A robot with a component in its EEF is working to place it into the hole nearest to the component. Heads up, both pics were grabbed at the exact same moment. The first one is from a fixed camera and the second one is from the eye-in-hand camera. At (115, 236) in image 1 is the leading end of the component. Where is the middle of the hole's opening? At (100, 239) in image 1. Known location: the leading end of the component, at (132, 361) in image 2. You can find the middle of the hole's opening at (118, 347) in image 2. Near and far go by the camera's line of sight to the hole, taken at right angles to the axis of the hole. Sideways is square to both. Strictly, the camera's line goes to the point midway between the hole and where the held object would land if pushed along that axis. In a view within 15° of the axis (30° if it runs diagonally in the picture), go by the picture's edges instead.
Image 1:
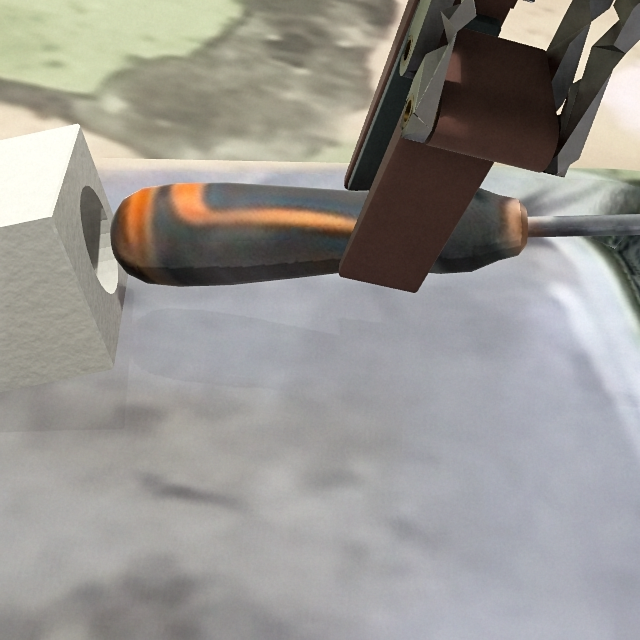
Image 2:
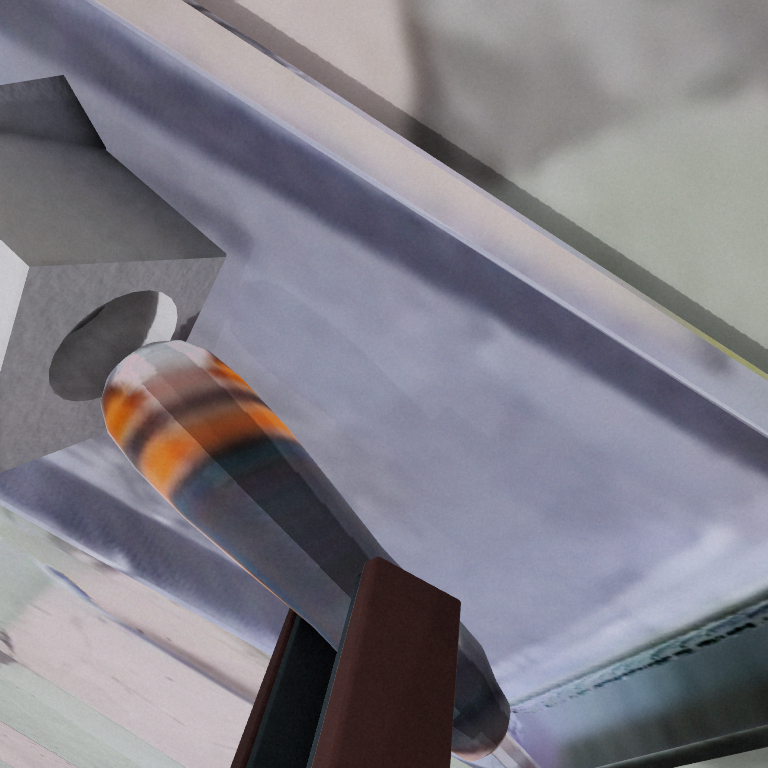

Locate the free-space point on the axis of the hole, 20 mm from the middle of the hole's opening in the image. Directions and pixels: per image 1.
(171, 225)

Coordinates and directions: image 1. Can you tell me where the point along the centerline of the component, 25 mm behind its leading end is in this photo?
(205, 234)

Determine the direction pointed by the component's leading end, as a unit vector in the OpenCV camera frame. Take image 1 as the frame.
[-0.99, 0.02, 0.10]

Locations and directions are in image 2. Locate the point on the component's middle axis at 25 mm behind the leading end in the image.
(214, 446)

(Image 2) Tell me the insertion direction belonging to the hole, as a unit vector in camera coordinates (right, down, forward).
[-0.75, -0.64, 0.16]

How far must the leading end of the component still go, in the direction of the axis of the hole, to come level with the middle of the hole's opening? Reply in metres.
0.004 m

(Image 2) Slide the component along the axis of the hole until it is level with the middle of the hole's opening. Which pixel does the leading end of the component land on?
(118, 348)

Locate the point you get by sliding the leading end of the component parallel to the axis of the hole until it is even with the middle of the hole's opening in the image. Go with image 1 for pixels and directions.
(99, 239)

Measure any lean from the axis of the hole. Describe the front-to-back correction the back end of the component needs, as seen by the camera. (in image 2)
Leaning toward the camera

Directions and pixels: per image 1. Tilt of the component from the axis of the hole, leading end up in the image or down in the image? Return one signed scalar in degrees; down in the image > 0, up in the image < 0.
-10

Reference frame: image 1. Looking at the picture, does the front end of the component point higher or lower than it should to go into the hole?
higher
